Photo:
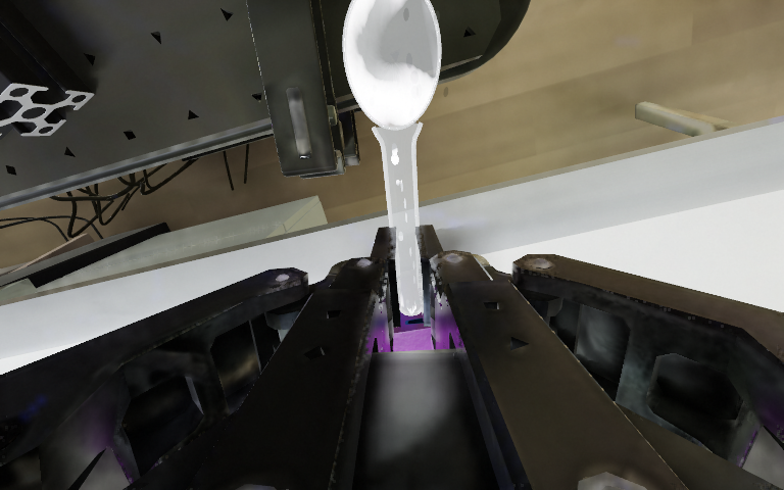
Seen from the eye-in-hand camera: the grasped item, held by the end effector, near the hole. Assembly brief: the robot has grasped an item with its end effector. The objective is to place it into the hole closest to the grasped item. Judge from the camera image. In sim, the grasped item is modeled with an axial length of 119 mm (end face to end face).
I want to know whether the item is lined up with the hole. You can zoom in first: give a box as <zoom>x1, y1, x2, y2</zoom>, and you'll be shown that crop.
<zoom>340, 230, 470, 360</zoom>
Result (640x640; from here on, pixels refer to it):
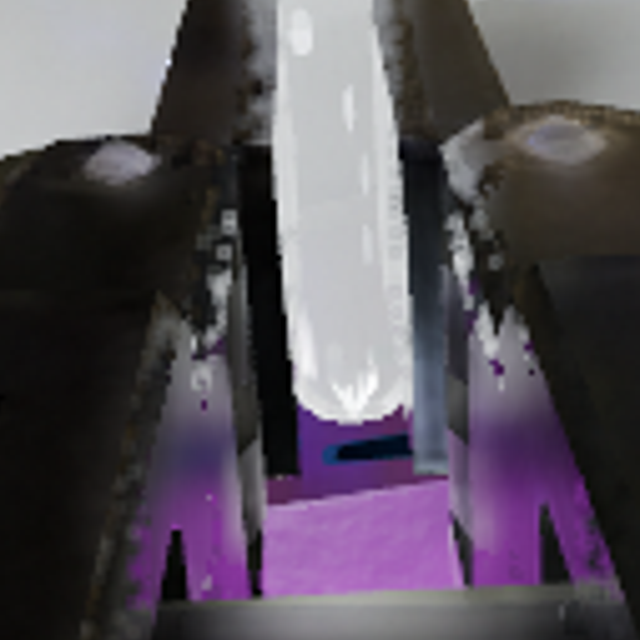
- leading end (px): [355, 416]
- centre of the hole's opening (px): [398, 447]
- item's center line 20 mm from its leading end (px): [342, 254]
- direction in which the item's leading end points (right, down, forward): [0.09, 0.82, 0.56]
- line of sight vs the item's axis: 43°
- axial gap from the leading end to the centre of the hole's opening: 5.3 mm
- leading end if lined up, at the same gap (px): [389, 400]
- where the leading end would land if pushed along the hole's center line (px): [364, 463]
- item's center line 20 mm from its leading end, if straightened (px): [316, 225]

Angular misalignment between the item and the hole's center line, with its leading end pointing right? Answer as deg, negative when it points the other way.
-5

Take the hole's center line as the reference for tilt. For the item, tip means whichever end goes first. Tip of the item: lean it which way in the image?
Right

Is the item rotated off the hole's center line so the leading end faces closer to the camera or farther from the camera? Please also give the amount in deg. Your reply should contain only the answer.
15° farther

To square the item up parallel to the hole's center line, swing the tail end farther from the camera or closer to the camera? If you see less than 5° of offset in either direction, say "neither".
farther
